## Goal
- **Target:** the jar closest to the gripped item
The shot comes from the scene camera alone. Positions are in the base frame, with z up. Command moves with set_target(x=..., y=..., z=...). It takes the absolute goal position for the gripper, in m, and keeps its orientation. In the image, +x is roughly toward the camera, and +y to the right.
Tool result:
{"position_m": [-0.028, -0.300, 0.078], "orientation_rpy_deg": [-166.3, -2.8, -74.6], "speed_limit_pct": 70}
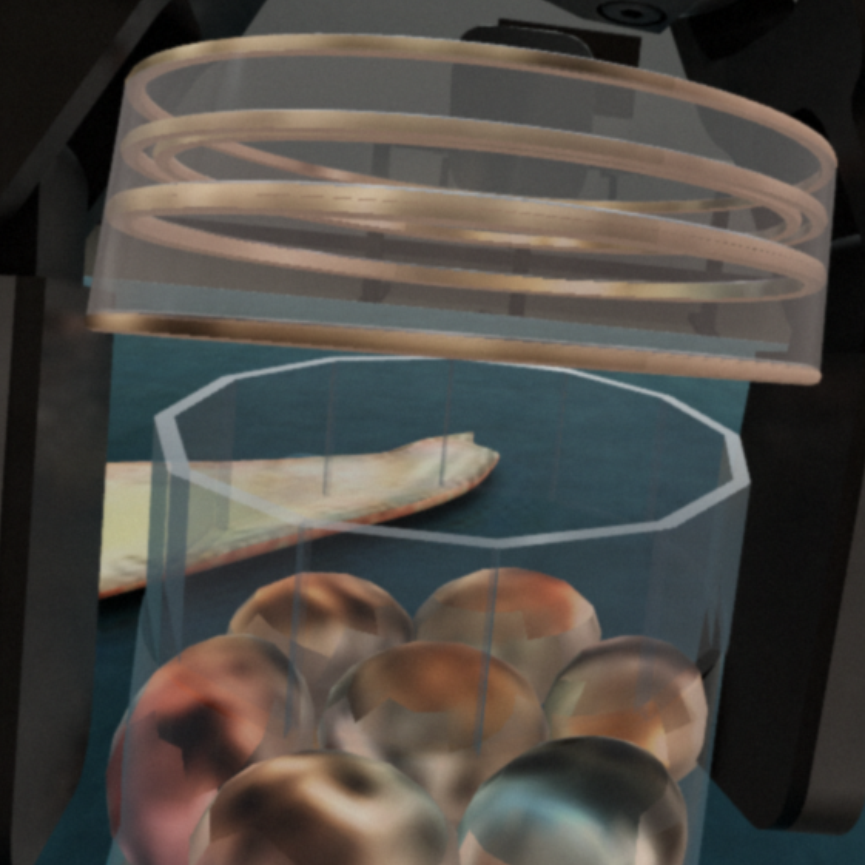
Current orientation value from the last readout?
[-166.3, -2.8, -74.6]

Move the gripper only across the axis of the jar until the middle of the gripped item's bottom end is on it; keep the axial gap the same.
set_target(x=-0.033, y=-0.301, z=0.078)
